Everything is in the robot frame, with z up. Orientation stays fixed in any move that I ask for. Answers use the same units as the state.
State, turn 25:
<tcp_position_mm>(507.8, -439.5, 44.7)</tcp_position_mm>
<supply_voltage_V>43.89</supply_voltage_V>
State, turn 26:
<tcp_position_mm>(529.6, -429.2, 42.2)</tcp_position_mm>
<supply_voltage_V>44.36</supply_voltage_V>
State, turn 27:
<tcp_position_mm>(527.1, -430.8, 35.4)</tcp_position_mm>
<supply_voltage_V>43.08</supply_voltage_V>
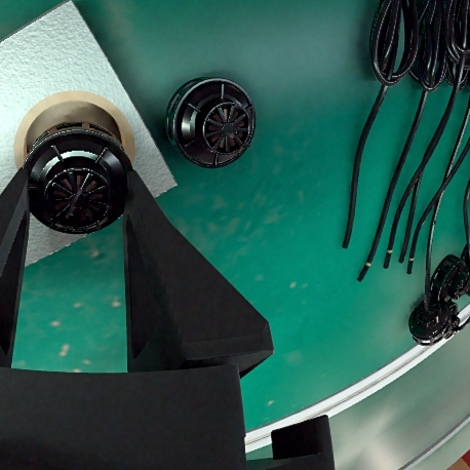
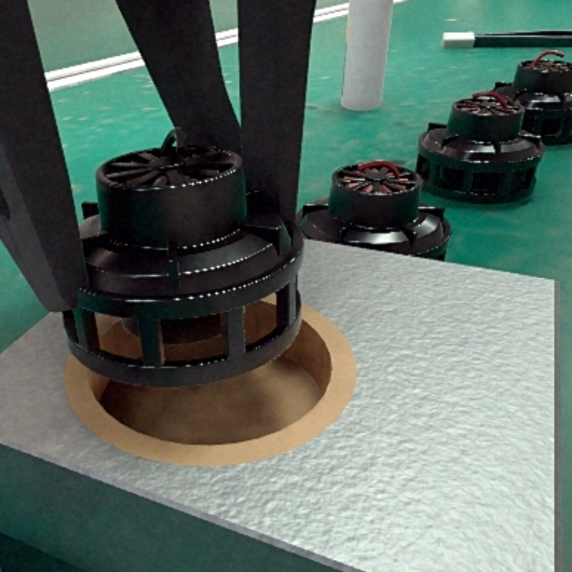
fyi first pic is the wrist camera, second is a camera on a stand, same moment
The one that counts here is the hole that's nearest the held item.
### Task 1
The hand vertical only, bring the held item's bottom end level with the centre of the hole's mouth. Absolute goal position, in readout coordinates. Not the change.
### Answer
(527.1, -430.8, 30.8)
